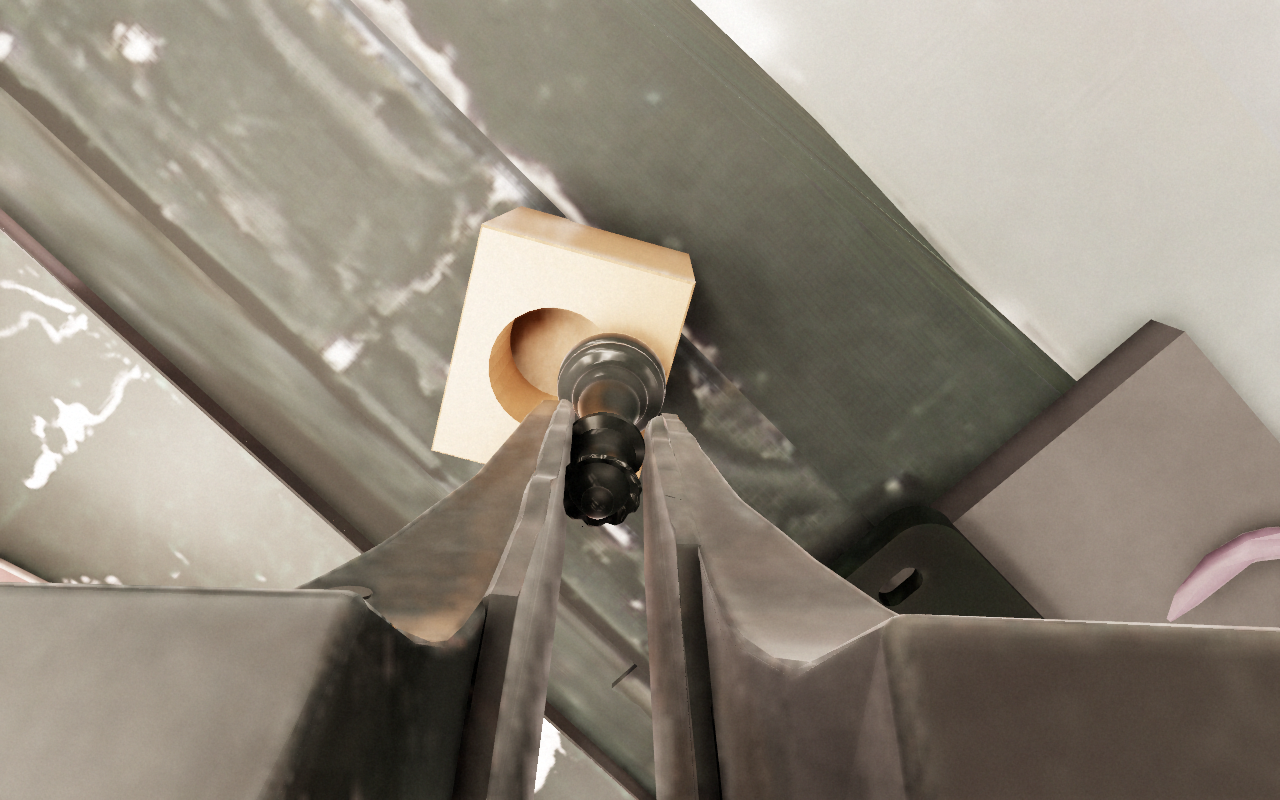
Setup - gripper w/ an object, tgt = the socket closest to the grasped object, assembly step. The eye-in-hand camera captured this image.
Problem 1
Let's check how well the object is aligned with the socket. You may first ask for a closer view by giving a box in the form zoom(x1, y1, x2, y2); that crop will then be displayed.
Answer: zoom(460, 270, 830, 640)
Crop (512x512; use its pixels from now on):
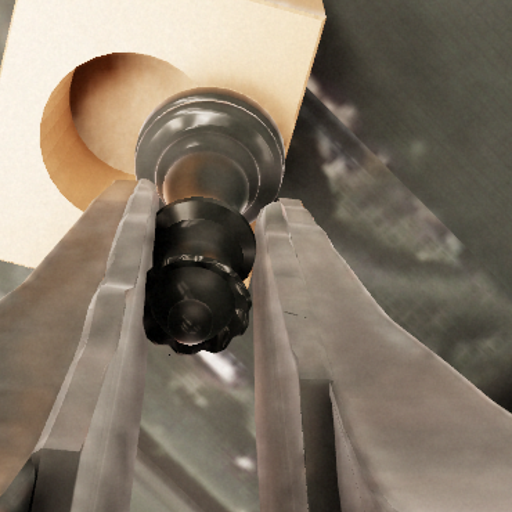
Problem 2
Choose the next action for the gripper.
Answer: Swing the object's rear end 12° up in the image, pivoting on its leading end. Move the object 11.0 mm left. Then slide it straight in.
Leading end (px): (210,153)
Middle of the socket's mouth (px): (128,140)
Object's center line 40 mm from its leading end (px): (189,324)
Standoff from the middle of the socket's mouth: 2.7 mm
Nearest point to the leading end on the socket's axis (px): (125,145)
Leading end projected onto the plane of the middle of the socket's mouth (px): (211,148)
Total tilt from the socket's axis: 12°
